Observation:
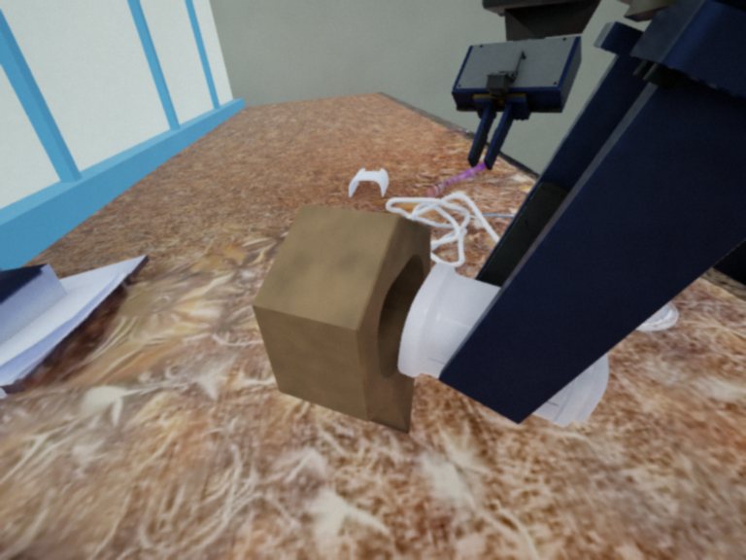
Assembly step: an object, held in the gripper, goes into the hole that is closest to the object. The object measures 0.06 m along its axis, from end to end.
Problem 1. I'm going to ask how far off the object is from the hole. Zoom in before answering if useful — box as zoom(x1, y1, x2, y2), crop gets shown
zoom(330, 60, 730, 460)
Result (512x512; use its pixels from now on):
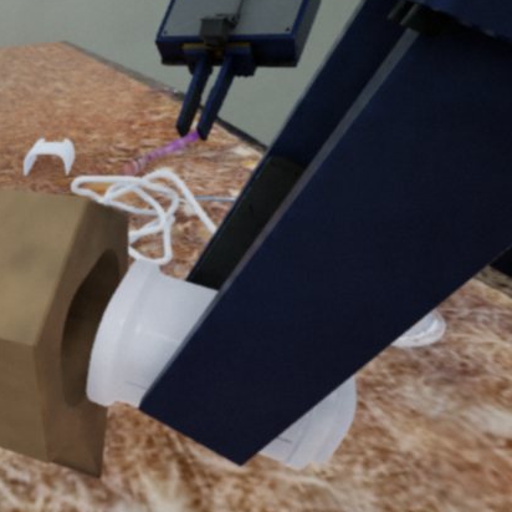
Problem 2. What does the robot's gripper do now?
Tilt the object's back end 7° up in the image and 5° towards the camera, pivoting on its leading end. Move the object 3.7 mm towards the camera. Then slide it straight in.
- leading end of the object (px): (114, 326)
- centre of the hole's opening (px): (94, 325)
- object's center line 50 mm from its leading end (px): (297, 387)
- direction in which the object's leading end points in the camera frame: [-0.90, -0.29, 0.31]
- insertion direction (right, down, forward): [-0.91, -0.16, 0.39]
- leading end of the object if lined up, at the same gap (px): (110, 328)
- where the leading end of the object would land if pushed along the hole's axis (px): (98, 323)
